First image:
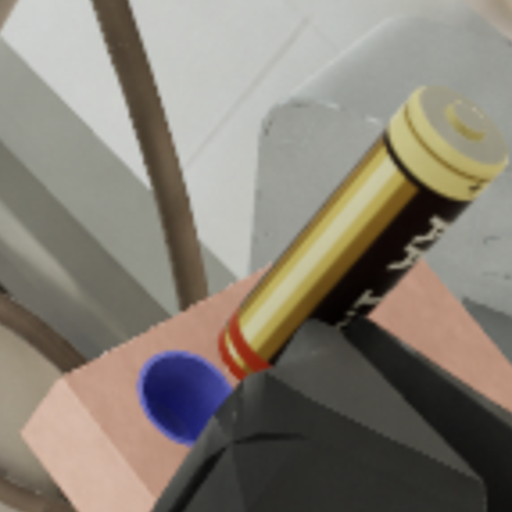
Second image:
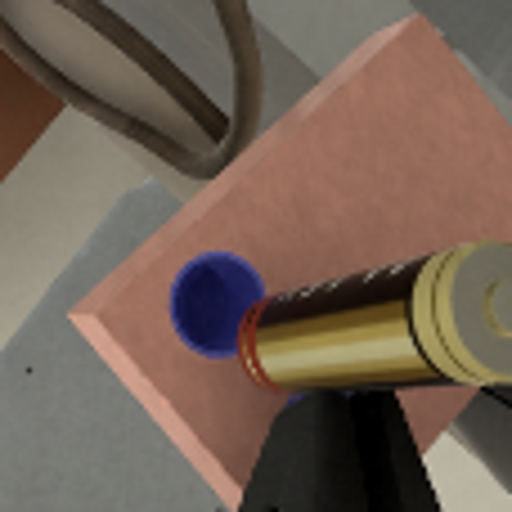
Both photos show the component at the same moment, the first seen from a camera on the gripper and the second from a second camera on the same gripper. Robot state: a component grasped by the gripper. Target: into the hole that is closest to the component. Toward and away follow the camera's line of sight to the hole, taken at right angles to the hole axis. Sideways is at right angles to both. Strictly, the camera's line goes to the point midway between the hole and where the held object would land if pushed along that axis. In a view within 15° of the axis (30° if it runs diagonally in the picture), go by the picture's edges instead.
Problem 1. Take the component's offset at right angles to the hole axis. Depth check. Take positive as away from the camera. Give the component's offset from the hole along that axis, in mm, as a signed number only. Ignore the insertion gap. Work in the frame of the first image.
-4
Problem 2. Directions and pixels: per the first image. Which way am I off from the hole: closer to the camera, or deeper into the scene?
Closer to the camera.
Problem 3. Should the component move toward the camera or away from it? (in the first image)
away
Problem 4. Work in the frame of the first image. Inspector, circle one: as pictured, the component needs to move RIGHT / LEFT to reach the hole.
Left
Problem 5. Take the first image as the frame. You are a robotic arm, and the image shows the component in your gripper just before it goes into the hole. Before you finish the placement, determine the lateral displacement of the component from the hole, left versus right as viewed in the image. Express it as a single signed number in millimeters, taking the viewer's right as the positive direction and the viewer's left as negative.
+4 mm
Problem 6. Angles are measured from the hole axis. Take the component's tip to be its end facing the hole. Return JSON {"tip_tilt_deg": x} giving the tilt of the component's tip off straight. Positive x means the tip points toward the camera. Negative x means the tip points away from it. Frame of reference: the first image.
{"tip_tilt_deg": 7}
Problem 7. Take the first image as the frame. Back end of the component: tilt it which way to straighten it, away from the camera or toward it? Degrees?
Toward the camera, 7°
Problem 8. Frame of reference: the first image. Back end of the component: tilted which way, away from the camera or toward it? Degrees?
Away from the camera, 7°
